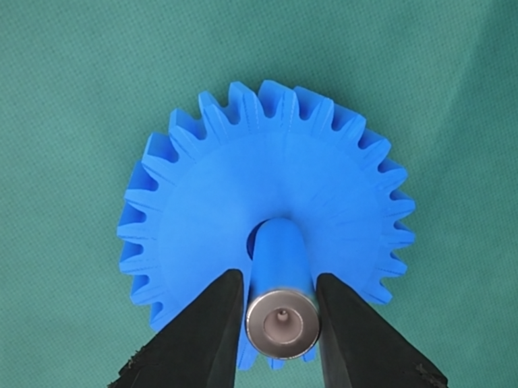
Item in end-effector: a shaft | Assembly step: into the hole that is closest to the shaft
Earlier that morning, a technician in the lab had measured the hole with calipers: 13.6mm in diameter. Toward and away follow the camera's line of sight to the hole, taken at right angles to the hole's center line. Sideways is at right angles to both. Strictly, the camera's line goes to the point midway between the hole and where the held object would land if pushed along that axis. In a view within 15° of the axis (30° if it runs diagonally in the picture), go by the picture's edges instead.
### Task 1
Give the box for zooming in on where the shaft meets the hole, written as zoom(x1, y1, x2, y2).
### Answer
zoom(170, 148, 410, 388)
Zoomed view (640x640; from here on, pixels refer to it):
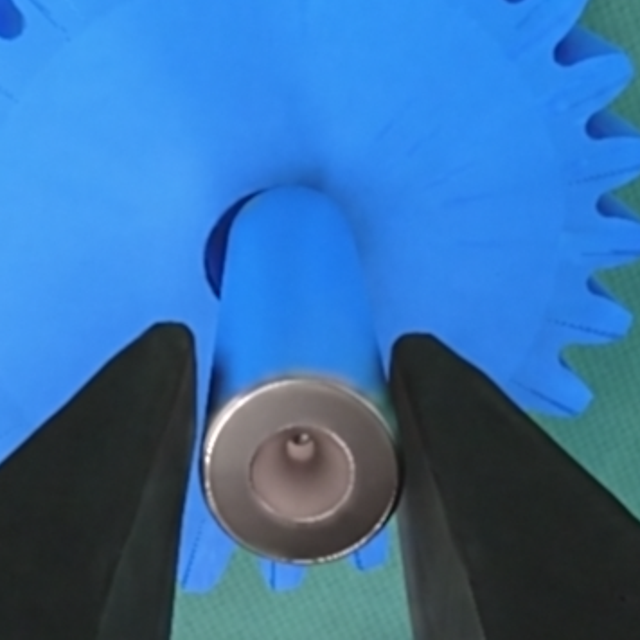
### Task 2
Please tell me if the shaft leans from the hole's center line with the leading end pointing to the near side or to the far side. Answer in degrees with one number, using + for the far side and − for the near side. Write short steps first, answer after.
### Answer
If it were straight, the shaft would be seen about 26° from end-on
It's seen about 15° from end-on
Its back end leans 26 - 15 = 11° to the near side, so its leading end points to the far side
Final answer: +11
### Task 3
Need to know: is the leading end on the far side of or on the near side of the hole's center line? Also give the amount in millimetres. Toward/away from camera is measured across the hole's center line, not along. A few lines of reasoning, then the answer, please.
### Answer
Leading end at (290, 245), hole at (276, 255)
Gap along the axis ≈ 4.9 mm
Pushed straight in, it lands at (281, 226)
Its miss has a component of 24.7 px to the near side
Scale that way ≈ 9.06 px/mm
Offset = 24.7 / 9.06 = 2.7 mm
Final answer: near side, 2.7 mm
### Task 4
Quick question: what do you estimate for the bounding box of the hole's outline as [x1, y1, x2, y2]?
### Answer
[208, 192, 342, 317]
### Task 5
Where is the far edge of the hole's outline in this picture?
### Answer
(301, 310)
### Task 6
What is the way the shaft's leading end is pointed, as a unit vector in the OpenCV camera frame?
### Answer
[0.03, -0.17, 0.99]
